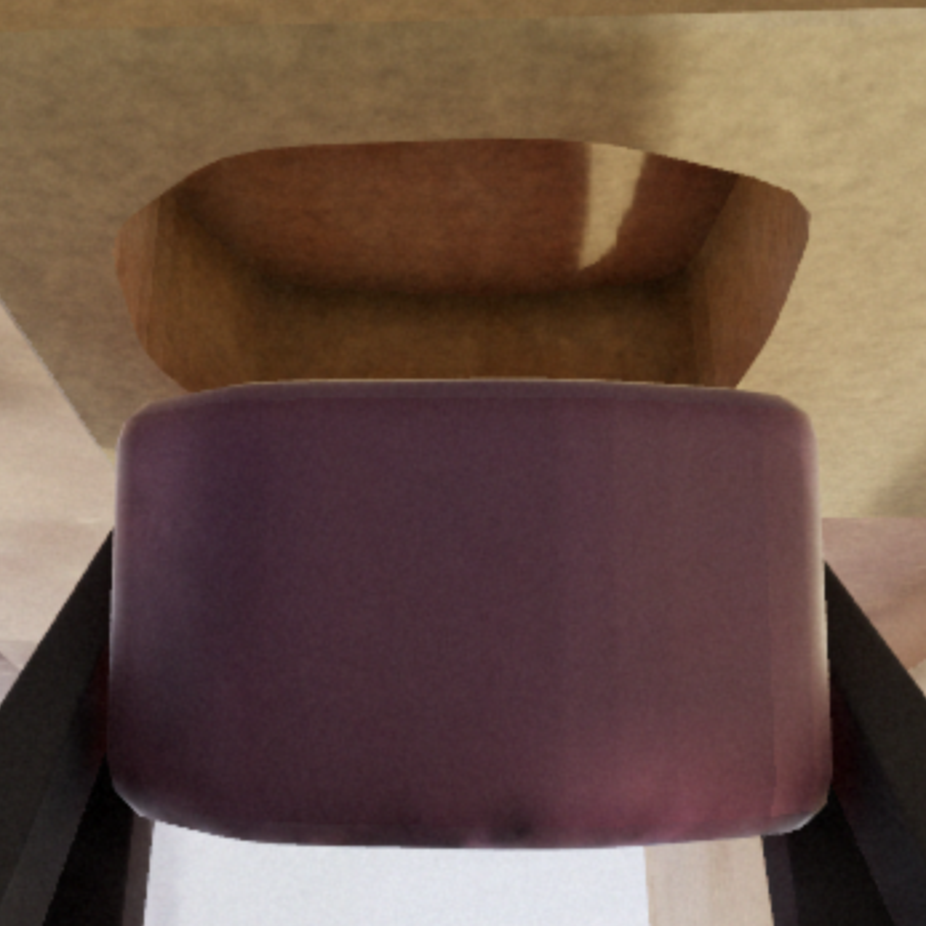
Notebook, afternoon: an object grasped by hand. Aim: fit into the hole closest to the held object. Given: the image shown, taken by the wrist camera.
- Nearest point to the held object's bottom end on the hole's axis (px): (467,409)
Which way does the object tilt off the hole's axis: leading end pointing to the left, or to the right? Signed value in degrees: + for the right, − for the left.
+1
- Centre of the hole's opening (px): (466,335)
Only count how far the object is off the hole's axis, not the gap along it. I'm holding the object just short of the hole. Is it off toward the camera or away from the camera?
It's off away from the camera.
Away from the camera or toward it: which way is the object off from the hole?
away
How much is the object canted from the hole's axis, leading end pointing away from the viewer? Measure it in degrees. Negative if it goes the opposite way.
-16
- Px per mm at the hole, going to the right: 9.9
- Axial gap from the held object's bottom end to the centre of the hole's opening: 8.2 mm
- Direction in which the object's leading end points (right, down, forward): [0.00, -0.99, 0.13]
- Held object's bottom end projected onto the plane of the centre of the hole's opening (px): (467,352)
